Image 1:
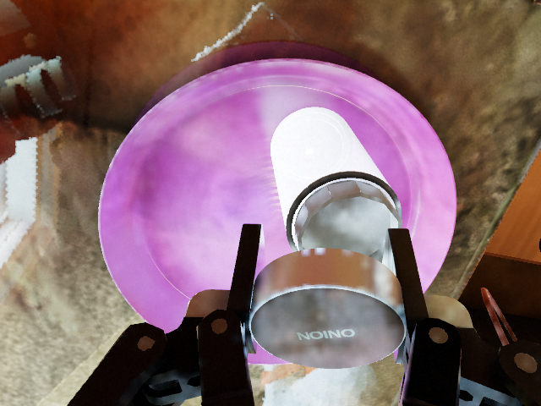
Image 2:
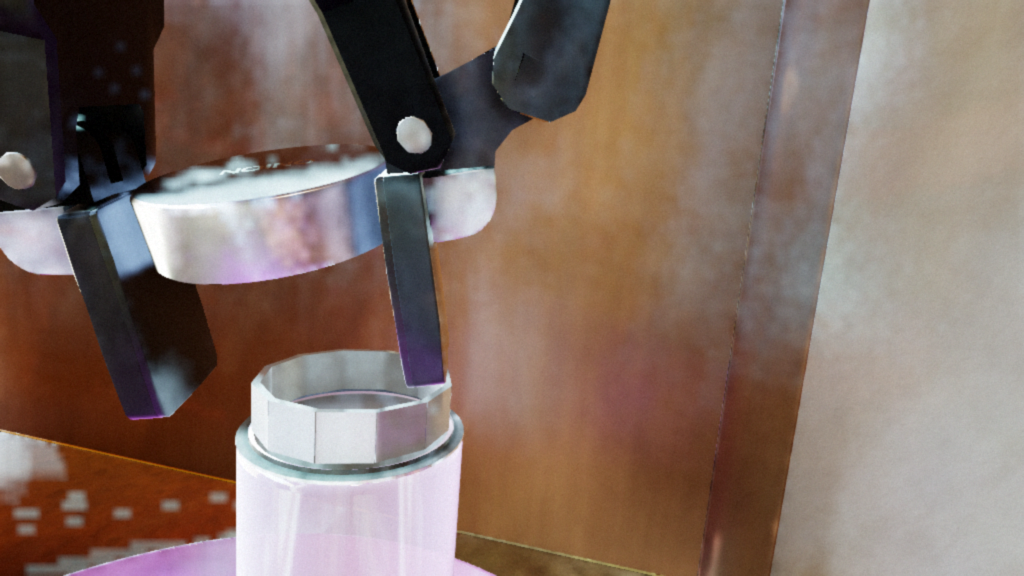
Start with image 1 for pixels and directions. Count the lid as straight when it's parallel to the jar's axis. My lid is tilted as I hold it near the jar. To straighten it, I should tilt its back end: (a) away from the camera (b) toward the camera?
b
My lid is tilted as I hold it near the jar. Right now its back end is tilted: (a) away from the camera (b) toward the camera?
a
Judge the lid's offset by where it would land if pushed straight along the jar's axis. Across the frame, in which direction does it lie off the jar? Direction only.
left
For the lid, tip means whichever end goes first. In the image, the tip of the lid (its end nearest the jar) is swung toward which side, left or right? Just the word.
right
